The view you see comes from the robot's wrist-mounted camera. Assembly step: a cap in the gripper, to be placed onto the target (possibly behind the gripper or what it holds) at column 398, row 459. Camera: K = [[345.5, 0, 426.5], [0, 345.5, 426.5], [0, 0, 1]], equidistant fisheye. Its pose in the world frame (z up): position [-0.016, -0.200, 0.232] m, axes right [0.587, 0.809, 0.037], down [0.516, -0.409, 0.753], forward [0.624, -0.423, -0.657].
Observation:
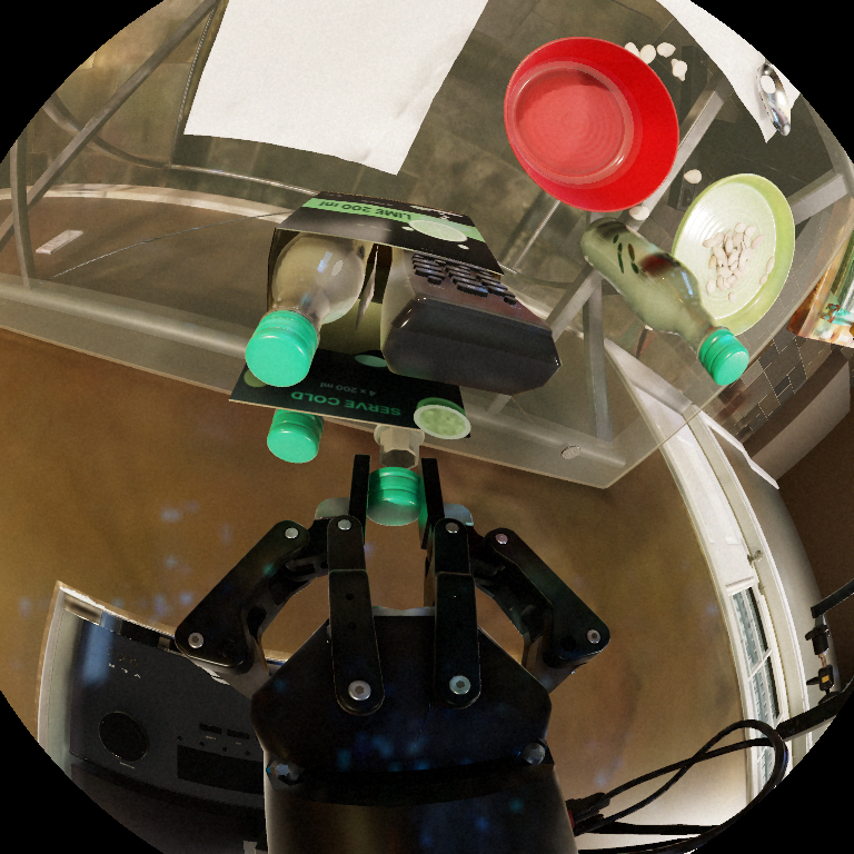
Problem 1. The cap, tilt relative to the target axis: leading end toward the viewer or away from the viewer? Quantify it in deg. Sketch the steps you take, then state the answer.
If it were straight, the cap would be seen about 58° from end-on
It's seen about 56° from end-on
Its tail end leans 58 - 56 = 2° toward the viewer, so its leading end points away from the viewer
Final answer: 2° away
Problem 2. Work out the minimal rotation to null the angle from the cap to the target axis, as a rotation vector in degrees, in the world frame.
[2, 1, 0]
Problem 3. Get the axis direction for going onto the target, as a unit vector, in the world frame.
[0.00, 0.00, -1.00]
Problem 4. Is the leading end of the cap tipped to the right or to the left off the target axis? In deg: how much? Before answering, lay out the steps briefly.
Leading end at [393, 482]
10 mm back along its center line: [393, 501]
If it were straight, that would be at [393, 501]
The difference has a component of 0.4 px to the right
At about 2.26 px/mm, that's 0.4 / 2.26 = 0.2 mm
Its tail end leans asin(0.2 / 10) = 1° that way, so its leading end points to the left
Final answer: 1° left
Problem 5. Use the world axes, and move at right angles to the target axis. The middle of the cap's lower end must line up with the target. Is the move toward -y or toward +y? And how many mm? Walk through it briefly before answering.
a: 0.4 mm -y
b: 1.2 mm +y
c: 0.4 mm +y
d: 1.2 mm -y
Move to the right ≈ 2.4 mm, along [0.65, 0.76, 0.00]
Move away from the viewer ≈ 1.0 mm, along [0.76, -0.65, 0.00]
y: 2.4 × 0.76 + 1.0 × -0.65 = 1.2 mm
Final answer: b
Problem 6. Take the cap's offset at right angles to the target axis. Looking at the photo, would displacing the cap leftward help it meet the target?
No
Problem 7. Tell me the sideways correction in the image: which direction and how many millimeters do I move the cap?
Right, 2.4 mm
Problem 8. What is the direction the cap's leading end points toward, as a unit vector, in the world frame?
[0.01, -0.03, -1.00]
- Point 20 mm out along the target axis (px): [398, 495]
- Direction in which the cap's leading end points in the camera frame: [-0.06, -0.73, 0.68]
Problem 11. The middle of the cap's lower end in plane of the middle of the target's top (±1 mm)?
No
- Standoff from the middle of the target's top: 13.6 mm
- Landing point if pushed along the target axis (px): [393, 458]
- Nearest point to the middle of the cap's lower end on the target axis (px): [398, 483]
